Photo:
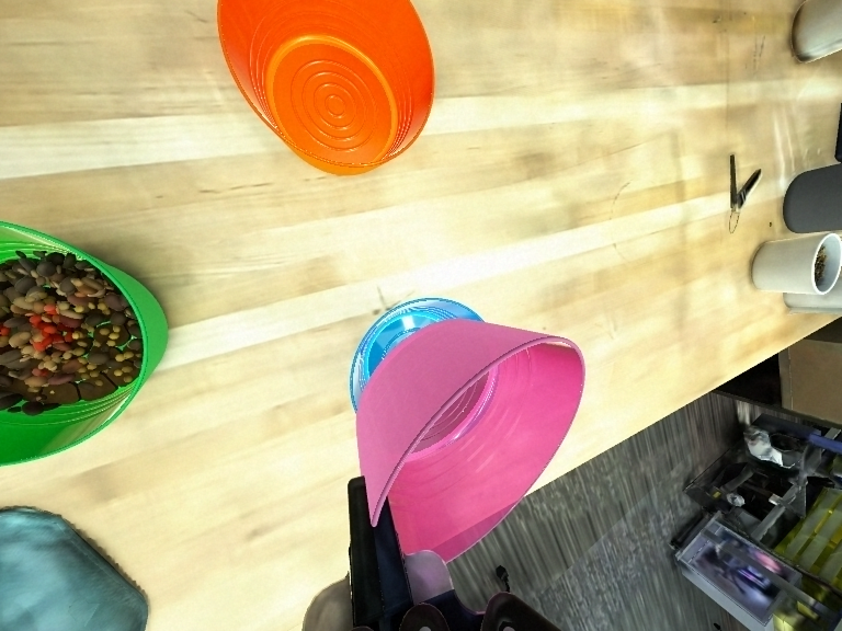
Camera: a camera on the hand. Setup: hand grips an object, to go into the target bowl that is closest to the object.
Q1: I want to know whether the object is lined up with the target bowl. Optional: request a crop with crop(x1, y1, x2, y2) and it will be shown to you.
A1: crop(240, 170, 590, 520)
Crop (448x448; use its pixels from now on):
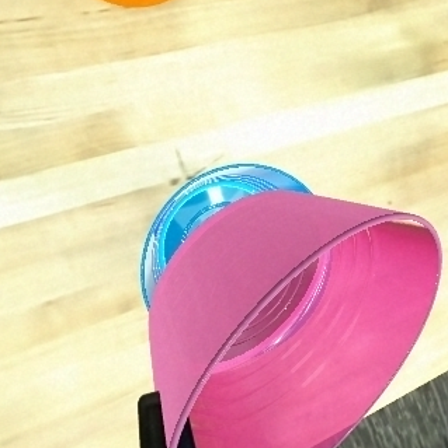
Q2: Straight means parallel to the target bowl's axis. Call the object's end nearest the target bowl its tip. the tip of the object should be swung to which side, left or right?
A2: right
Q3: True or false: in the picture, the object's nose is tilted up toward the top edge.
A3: True
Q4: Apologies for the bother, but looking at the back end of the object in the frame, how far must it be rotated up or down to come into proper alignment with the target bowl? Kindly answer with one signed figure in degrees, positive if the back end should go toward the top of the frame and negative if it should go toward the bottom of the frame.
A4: +16°
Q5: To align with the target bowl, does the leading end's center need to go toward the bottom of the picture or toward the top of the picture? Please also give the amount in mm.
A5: down, 8 mm
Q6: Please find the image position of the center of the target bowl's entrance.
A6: (245, 265)
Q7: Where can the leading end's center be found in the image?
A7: (249, 285)
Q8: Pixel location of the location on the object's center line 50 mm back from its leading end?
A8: (334, 374)
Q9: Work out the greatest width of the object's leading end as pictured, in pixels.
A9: 217 px
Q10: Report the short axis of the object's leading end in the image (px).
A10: 134 px
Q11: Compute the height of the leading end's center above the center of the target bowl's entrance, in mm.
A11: 44 mm
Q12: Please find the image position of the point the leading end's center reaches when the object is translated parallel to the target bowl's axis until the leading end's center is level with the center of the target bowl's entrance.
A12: (221, 255)
